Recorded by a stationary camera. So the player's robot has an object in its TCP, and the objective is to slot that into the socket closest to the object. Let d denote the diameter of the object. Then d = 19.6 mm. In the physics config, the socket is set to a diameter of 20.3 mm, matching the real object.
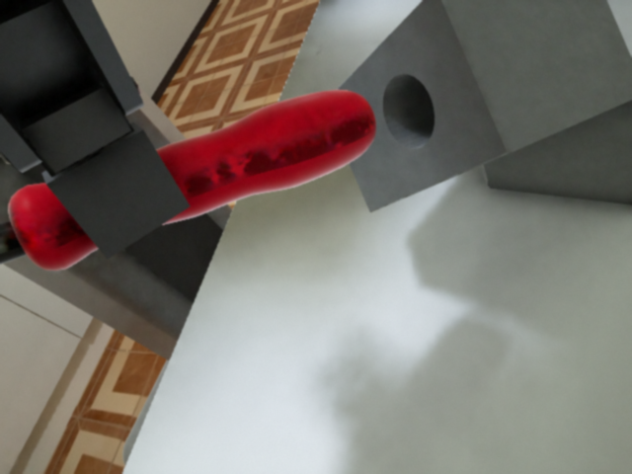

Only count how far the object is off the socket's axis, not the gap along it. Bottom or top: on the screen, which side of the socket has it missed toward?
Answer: top

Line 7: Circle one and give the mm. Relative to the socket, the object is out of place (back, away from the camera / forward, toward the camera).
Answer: Forward, toward the camera, 1.8 mm
